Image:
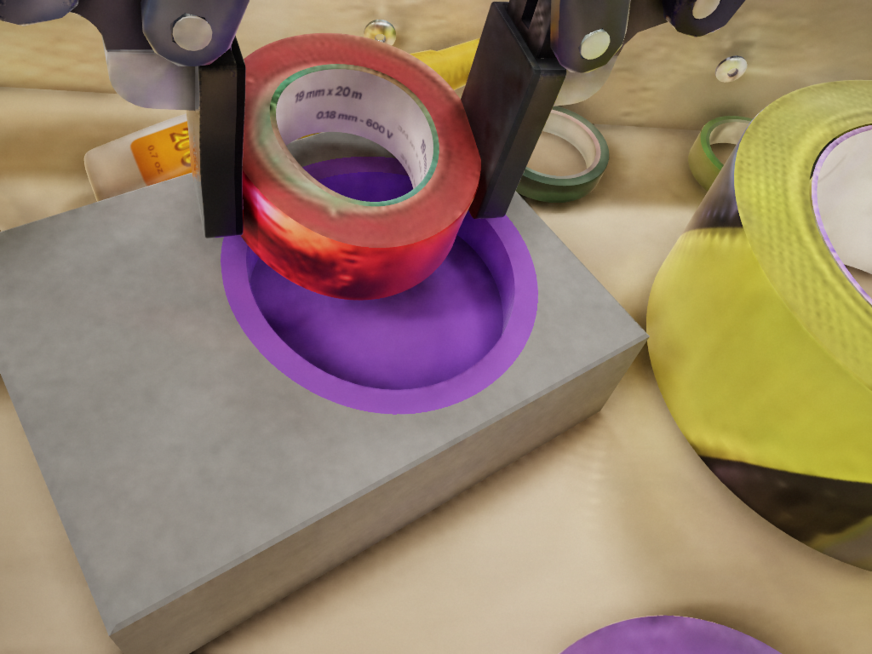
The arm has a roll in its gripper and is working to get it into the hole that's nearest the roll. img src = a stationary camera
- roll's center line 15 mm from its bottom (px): (356, 144)
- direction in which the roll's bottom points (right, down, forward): [-0.26, 0.46, 0.85]
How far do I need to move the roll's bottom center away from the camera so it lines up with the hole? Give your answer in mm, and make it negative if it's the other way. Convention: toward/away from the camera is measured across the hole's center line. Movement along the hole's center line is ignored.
-15.2
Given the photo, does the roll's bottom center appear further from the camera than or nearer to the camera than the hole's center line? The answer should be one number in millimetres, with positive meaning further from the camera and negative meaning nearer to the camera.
15.2
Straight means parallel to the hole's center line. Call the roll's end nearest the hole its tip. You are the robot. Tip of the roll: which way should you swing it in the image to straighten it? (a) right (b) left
a
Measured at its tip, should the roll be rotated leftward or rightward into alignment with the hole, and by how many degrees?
Rightward, 7°
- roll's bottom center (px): (344, 192)
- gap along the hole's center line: 5.3 mm
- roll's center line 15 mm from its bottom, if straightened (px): (347, 136)
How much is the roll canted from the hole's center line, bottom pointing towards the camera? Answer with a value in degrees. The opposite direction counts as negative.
-7
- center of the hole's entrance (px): (383, 269)
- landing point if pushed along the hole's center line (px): (342, 210)
